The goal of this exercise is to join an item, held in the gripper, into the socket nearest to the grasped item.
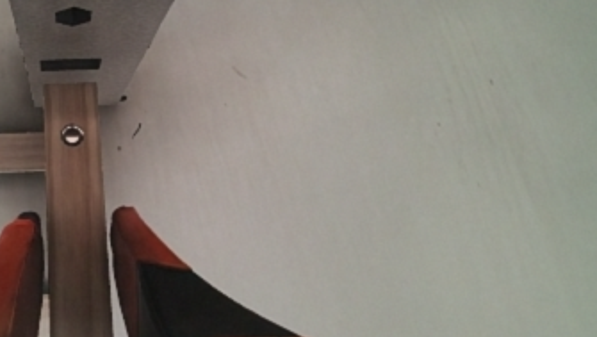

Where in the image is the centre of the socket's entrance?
[70, 64]
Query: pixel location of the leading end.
[69, 86]
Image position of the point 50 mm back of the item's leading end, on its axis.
[77, 238]
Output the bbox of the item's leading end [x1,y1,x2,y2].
[42, 81, 96, 90]
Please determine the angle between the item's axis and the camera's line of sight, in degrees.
71°
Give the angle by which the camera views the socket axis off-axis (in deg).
69°
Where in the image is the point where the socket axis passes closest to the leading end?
[71, 89]
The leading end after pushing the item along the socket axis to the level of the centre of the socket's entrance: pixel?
[68, 61]
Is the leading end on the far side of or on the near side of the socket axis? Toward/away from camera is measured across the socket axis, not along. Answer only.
Near side
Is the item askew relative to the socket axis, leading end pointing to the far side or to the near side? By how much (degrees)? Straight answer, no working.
Far side, 2°
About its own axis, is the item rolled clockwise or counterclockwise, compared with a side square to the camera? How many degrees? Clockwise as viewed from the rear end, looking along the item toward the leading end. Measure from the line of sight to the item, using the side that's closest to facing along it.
Clockwise, 2°
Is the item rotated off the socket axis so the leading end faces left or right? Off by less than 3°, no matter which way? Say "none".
none
